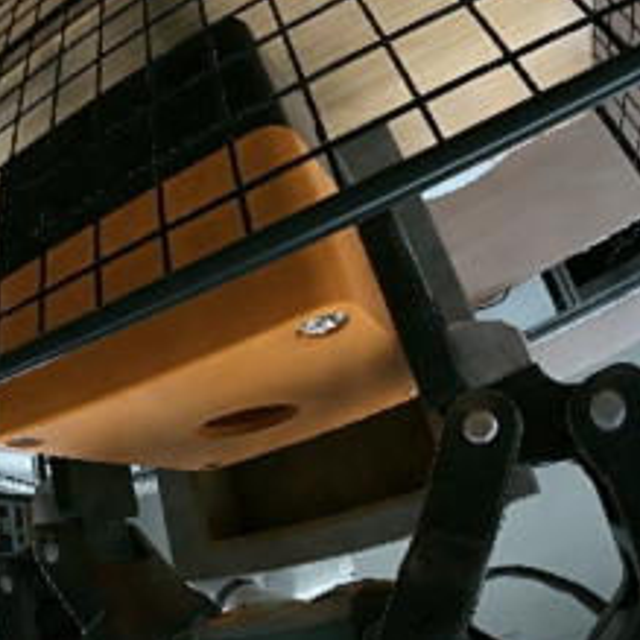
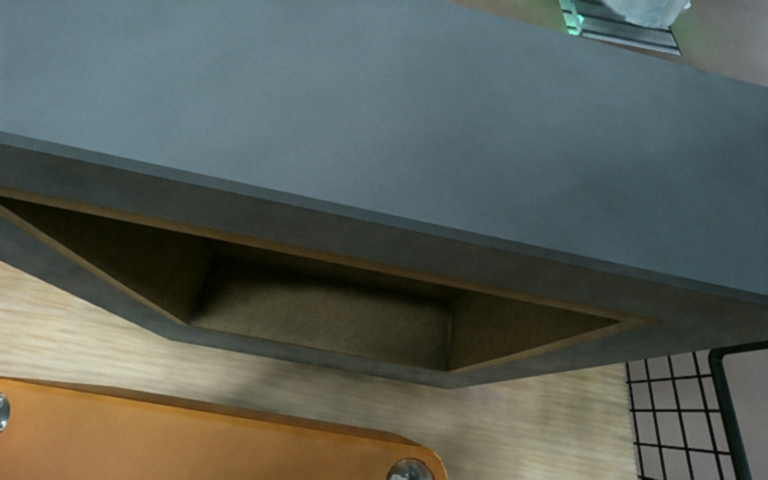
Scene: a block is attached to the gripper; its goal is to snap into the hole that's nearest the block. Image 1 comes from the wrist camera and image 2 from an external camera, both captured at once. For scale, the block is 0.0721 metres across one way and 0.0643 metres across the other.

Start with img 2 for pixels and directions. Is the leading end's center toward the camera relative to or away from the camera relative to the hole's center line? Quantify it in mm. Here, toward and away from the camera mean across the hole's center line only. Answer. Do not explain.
20.1 mm away
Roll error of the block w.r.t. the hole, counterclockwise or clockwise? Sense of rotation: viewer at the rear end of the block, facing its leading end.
counterclockwise
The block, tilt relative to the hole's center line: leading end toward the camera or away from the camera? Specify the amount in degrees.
0 degrees
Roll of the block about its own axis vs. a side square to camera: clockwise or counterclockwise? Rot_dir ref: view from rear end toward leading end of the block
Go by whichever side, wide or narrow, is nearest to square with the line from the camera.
counterclockwise
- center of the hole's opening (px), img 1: [293, 410]
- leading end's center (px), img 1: [286, 329]
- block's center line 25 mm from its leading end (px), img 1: [243, 304]
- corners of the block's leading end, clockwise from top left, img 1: [172, 281], [358, 187], [440, 386], [210, 470]
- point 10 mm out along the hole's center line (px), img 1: [279, 407]
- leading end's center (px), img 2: [255, 409]
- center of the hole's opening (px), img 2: [322, 323]
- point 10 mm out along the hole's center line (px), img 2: [311, 375]
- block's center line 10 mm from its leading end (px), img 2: [241, 460]
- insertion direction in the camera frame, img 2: [0.15, -0.89, 0.44]
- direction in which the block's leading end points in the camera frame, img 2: [0.15, -0.89, 0.44]
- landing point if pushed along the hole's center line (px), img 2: [277, 331]
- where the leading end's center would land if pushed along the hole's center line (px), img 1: [310, 342]
